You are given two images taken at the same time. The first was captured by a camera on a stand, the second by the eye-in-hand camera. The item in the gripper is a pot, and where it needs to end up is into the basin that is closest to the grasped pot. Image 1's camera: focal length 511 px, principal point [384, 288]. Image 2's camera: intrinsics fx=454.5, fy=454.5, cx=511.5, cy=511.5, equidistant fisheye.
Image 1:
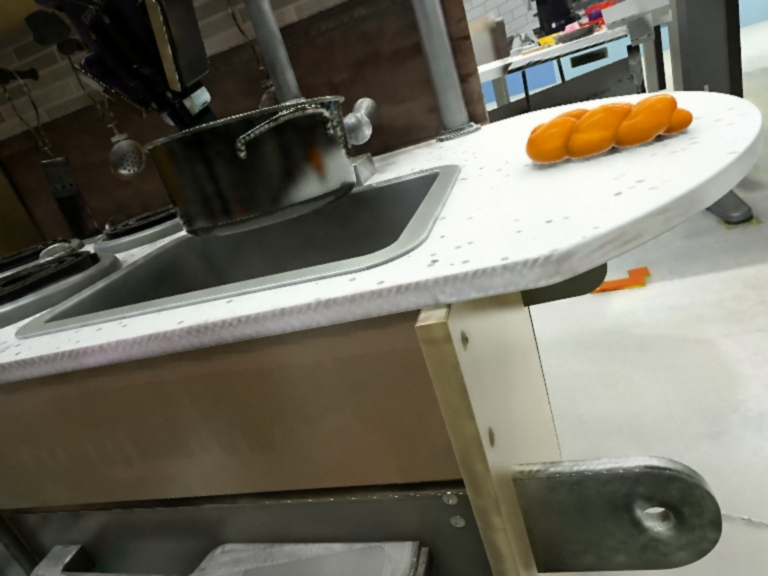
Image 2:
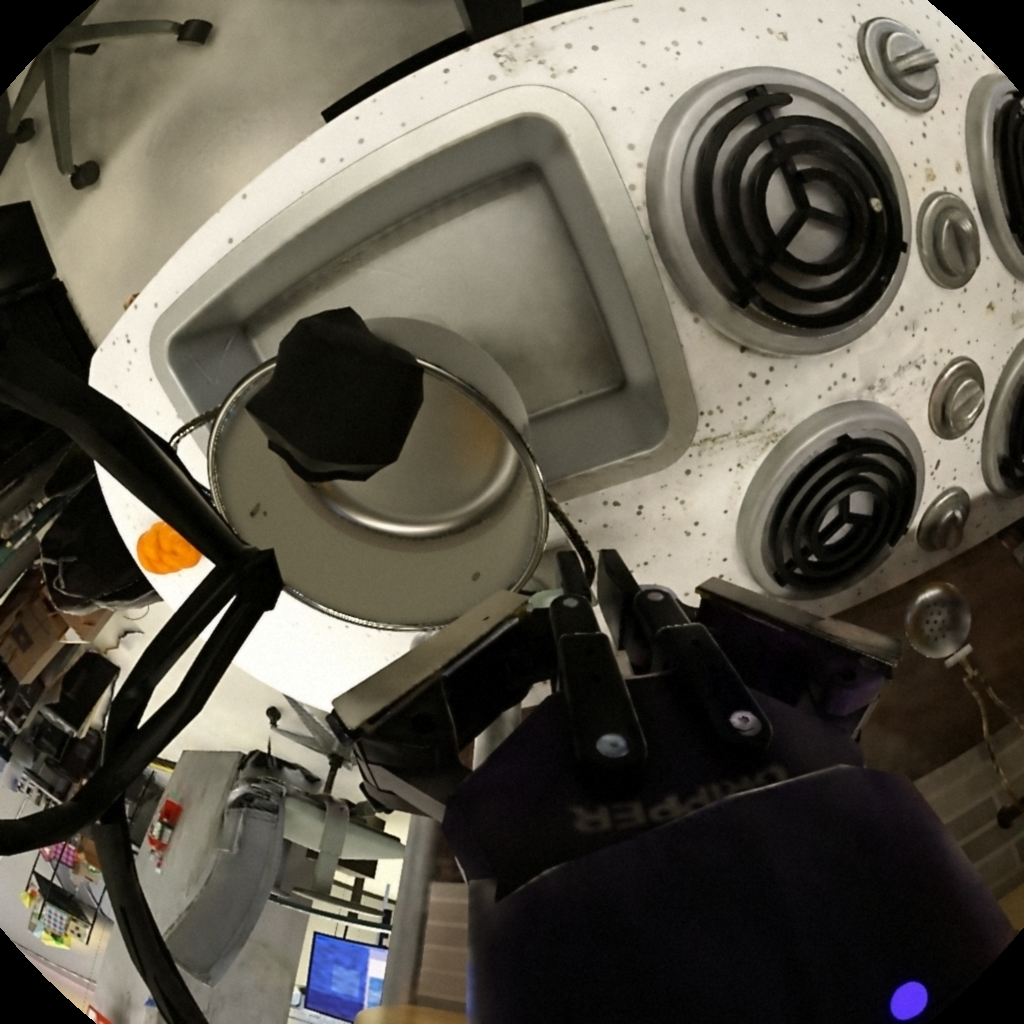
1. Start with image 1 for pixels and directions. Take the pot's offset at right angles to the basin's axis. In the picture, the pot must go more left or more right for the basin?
More left
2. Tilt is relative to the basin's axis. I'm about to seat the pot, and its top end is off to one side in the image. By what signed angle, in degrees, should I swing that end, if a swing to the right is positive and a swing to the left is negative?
-4°
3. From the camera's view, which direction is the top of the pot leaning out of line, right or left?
Right
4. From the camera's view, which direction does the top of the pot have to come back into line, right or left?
Left
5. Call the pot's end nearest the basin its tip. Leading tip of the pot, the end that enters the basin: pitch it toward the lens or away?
Away
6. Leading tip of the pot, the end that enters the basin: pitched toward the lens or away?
Toward the lens
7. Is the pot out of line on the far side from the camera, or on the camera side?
On the far side from the camera, 21.5 mm.
